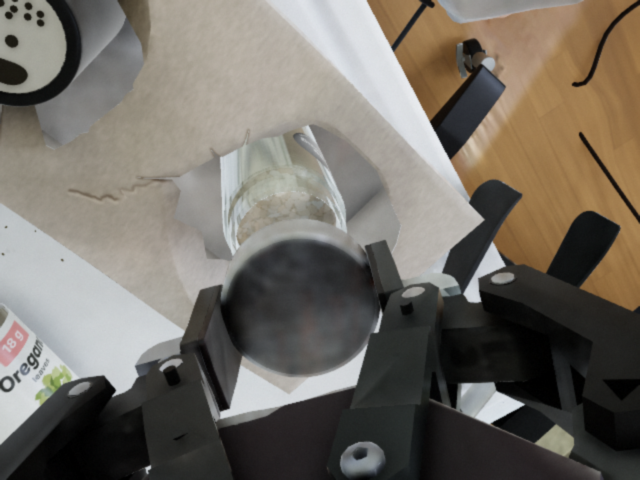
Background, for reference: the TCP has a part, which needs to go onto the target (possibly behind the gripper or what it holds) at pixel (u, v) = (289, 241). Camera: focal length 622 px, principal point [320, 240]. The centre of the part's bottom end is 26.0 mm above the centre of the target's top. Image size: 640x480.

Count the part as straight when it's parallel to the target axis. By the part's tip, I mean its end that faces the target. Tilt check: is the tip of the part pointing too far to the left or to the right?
right
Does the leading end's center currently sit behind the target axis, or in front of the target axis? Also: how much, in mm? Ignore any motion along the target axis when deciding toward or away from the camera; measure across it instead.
behind, 3 mm
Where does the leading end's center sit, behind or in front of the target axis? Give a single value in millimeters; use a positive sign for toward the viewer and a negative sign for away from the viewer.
-3
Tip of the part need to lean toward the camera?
Yes
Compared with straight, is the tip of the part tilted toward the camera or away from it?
The tip is tilted 10° away from the camera.
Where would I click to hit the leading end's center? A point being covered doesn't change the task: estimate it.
[300, 290]
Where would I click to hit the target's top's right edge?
[347, 227]
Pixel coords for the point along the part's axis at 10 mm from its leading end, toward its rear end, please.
[300, 304]
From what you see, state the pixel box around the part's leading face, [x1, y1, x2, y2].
[224, 218, 375, 357]
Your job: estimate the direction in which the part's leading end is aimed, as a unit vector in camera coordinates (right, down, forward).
[-0.04, -0.33, 0.94]
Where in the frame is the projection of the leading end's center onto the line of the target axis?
[299, 282]
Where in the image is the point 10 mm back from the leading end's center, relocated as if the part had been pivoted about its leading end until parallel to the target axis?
[304, 309]
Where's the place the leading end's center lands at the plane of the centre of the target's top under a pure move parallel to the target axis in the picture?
[290, 248]
